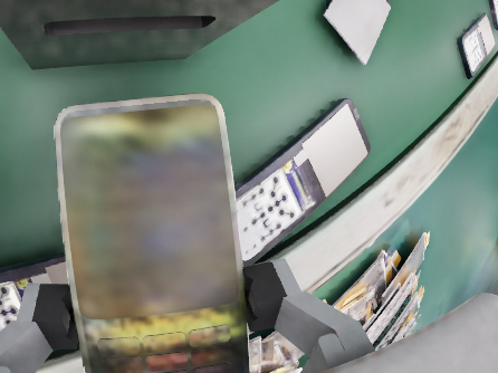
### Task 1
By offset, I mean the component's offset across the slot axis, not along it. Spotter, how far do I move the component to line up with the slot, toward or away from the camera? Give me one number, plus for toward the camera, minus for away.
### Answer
+2.5 mm
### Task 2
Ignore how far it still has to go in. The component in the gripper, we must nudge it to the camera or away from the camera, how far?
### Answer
To the camera, 2.5 mm.
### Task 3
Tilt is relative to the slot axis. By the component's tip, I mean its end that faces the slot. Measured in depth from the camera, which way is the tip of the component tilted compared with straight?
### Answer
Away from the camera
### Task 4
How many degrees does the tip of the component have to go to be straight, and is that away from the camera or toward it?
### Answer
11°, toward the camera
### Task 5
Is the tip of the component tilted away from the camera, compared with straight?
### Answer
Yes
